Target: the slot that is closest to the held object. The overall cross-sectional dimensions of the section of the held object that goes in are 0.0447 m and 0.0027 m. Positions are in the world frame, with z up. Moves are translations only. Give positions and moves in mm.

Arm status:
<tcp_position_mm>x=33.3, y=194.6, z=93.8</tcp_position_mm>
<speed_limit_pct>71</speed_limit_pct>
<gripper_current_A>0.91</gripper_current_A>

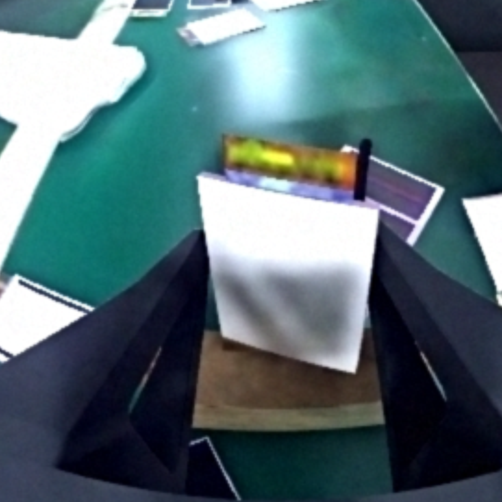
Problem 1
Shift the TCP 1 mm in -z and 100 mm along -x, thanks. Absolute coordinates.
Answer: x=-66.7, y=194.6, z=92.8
